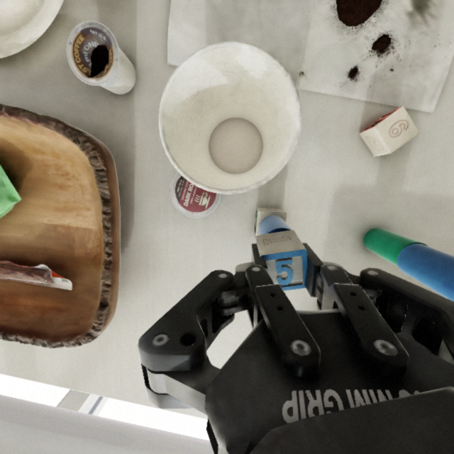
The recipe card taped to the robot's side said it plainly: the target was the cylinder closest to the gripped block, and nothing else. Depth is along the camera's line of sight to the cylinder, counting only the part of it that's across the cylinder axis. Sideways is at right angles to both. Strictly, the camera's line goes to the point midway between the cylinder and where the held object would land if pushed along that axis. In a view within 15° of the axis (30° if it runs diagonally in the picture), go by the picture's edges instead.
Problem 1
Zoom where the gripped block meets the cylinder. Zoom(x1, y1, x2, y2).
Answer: zoom(230, 200, 330, 300)
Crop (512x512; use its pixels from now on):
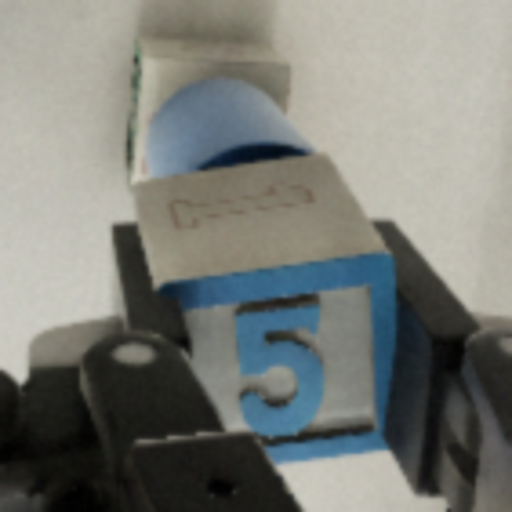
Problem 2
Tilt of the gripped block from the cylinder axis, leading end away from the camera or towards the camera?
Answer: Towards
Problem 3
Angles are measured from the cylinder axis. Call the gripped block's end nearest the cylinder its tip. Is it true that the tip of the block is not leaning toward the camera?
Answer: No
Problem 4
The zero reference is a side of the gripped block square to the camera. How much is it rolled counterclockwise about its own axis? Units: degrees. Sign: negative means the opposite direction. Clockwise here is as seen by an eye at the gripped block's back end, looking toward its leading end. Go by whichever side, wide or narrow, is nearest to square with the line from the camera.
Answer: -13
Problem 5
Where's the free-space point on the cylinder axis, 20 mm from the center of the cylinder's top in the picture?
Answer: [285, 278]
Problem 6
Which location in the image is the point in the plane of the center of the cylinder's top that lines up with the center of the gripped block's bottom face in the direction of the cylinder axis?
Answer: [234, 245]
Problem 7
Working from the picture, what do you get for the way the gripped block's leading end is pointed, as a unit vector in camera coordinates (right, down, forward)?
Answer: [0.02, -0.38, 0.92]
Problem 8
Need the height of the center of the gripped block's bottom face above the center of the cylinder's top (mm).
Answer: 5.2 mm
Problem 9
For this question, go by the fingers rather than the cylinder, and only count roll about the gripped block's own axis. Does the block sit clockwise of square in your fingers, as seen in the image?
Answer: No
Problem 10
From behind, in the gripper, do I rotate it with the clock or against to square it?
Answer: with
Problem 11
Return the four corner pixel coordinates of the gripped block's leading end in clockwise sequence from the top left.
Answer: [129, 180], [330, 151], [341, 326], [153, 351]
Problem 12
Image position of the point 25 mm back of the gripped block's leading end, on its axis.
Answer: [273, 346]
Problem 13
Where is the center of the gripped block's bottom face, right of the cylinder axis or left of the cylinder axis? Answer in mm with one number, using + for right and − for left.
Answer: -4.6
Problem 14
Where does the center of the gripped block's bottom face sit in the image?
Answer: [238, 255]
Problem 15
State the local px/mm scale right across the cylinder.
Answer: 6.6
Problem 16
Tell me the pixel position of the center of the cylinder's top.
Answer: [262, 235]
